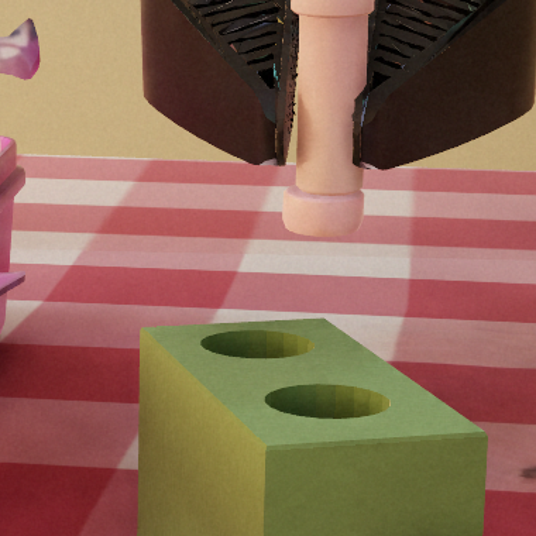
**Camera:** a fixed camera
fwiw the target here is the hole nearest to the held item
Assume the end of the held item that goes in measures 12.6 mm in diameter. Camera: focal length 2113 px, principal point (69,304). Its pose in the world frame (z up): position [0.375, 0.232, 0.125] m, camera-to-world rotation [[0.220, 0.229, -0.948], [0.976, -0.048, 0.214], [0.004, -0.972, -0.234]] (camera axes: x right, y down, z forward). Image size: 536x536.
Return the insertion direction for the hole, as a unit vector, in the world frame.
[0.00, 0.00, -1.00]
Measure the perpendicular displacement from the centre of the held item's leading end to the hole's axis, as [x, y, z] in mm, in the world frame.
[-2.6, -9.3, 0.0]
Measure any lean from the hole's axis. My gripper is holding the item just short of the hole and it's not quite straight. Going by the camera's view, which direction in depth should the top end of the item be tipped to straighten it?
Away from the camera
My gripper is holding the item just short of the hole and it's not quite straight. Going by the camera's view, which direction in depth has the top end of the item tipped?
Toward the camera
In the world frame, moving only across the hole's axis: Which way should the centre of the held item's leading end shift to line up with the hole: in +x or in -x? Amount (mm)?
2.6 mm -x
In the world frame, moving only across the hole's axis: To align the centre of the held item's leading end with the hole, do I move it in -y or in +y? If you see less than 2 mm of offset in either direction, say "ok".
-y
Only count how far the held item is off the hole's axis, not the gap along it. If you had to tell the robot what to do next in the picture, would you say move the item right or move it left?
I'd say move it left.
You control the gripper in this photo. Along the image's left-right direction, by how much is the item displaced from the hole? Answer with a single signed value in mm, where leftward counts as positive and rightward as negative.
-9.6 mm
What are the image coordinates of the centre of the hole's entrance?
(257,344)
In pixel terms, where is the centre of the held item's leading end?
(322,227)
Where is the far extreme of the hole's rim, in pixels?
(258,330)
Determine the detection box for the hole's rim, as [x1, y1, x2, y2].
[200, 330, 314, 358]
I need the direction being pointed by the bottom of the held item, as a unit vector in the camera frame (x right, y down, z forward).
[0.00, 0.96, 0.29]
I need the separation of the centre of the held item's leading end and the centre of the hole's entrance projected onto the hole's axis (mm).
19.0
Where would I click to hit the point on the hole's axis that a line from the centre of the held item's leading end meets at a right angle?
(260,226)
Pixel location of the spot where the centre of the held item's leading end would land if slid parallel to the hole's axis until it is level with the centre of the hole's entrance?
(318,345)
